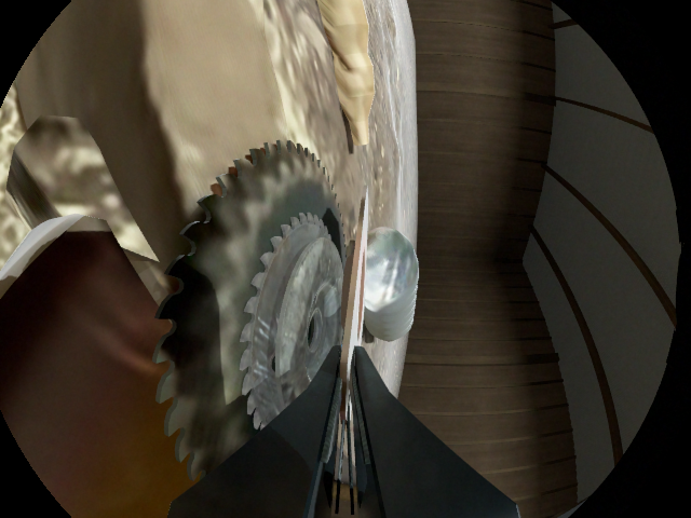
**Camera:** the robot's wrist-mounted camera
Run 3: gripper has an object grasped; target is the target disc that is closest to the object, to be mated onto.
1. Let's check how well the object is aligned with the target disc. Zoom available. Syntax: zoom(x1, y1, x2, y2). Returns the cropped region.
zoom(90, 120, 420, 450)
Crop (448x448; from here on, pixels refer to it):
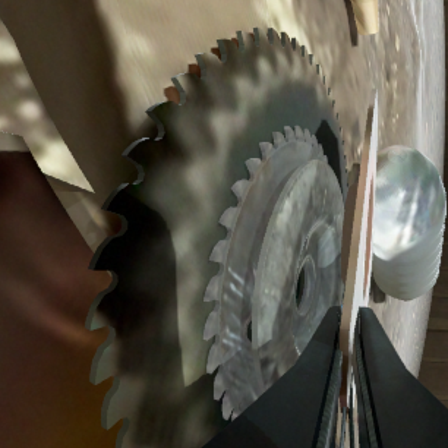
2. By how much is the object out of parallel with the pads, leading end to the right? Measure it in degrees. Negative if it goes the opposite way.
-83.2
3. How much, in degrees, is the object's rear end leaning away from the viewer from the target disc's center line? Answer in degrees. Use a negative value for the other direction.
7.4
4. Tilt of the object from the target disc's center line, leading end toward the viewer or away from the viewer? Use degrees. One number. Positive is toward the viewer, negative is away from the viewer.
7.4
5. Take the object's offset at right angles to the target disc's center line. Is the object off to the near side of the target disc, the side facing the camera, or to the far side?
far
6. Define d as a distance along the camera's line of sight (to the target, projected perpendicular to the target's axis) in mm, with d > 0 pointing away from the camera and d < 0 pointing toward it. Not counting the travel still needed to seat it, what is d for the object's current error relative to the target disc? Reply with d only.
13.4
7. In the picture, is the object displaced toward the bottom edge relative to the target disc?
No
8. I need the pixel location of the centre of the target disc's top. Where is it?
(320, 283)
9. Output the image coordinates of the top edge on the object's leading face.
(351, 184)
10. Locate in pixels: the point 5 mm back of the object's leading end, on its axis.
(360, 235)
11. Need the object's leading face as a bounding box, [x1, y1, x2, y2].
[340, 182, 353, 286]
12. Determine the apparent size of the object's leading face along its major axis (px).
104 px
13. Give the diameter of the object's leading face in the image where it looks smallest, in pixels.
11 px
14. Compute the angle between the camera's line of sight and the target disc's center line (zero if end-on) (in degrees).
73.1 degrees
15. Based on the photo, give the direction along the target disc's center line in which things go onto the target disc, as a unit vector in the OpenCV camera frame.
[-0.97, -0.04, 0.24]
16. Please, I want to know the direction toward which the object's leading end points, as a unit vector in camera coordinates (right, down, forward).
[-0.99, -0.06, 0.11]
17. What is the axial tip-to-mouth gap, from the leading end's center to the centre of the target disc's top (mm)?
5.3 mm
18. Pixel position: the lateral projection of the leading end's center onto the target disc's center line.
(334, 284)
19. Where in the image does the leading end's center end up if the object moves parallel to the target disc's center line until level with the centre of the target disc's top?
(334, 234)
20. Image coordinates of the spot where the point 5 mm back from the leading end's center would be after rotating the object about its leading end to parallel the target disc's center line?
(360, 235)
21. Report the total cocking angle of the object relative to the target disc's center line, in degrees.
7.4 degrees
